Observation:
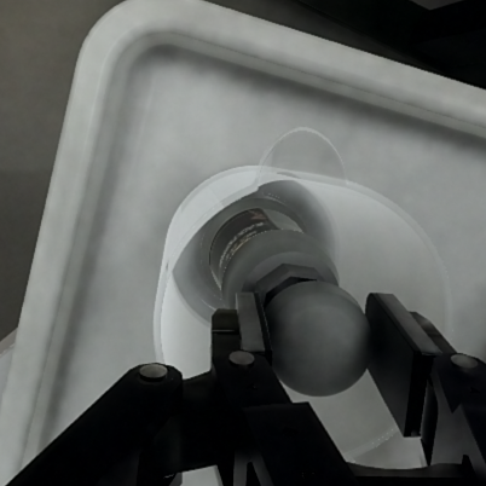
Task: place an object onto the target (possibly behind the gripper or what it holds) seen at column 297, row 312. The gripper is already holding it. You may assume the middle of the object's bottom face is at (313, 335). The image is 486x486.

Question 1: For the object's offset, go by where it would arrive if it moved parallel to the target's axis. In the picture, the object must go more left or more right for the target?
More left
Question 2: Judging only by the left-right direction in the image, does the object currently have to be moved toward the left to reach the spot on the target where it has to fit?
Yes
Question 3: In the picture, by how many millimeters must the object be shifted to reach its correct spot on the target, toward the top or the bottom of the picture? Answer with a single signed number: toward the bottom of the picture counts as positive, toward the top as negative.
-5.1 mm
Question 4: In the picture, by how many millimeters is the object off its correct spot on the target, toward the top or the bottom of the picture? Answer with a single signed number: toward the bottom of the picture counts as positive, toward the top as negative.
+5.1 mm
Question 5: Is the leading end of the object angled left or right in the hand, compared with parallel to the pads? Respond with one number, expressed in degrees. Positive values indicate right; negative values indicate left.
0
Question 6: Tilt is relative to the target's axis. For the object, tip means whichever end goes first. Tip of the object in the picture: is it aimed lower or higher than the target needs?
lower
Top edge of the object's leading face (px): (313, 280)
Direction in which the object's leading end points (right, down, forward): [0.00, -0.07, 1.00]
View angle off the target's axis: 25°
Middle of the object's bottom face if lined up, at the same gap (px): (302, 318)
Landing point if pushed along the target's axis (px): (308, 328)
